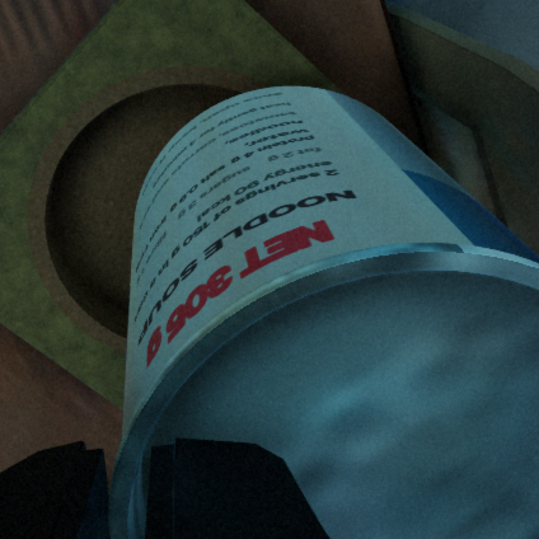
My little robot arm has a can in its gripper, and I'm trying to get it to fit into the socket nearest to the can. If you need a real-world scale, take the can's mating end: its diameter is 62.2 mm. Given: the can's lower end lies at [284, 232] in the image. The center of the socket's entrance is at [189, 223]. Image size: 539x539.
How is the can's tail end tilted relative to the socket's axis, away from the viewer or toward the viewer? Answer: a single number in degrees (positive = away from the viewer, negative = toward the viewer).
1

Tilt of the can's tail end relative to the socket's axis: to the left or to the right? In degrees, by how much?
0°

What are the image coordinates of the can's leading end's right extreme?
[428, 191]

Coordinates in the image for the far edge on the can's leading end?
[316, 357]

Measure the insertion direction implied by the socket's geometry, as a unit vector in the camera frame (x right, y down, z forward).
[-0.08, -0.27, 0.96]

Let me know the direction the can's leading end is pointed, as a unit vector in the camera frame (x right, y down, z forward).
[-0.08, -0.29, 0.95]

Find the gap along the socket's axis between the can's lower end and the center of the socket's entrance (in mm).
11.9

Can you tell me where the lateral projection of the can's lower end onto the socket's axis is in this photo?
[192, 245]

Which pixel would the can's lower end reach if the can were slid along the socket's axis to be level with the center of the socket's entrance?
[275, 211]

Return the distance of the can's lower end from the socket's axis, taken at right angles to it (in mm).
19.3
